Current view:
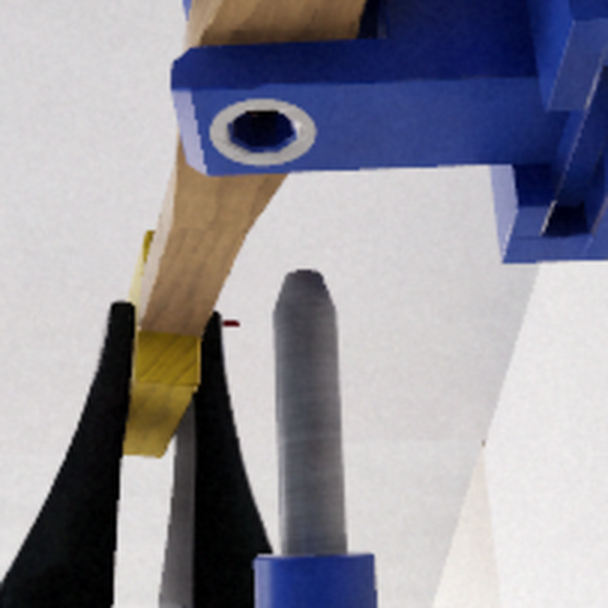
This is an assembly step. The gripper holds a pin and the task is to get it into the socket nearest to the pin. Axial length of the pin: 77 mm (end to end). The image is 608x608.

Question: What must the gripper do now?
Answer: Tilt the pin's rear end 15 degrees toward the viewer, pivoting on its leading end. Shift the pin 4.9 mm to the left and 6.4 mm away from the viewer. Then guide it straight in.

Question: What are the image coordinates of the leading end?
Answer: (303, 273)

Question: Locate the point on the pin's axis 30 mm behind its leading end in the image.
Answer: (312, 518)

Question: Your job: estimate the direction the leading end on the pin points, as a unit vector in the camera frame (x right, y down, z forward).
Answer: [-0.03, -0.98, 0.17]

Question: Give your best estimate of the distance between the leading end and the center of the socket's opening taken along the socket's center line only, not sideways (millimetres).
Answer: 26.5 mm

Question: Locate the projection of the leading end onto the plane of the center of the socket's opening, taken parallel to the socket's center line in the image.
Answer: (297, 102)

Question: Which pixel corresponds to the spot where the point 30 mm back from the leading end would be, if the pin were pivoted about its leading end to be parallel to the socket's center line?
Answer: (312, 508)
